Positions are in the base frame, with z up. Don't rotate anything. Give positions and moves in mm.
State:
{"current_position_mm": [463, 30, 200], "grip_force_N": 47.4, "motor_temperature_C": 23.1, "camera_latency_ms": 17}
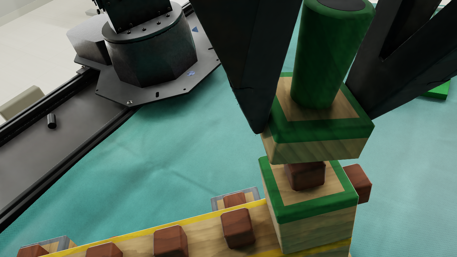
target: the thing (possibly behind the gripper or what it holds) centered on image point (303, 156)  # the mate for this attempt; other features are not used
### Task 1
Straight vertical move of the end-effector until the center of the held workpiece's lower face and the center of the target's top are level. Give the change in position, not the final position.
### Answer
[0, 0, -10]
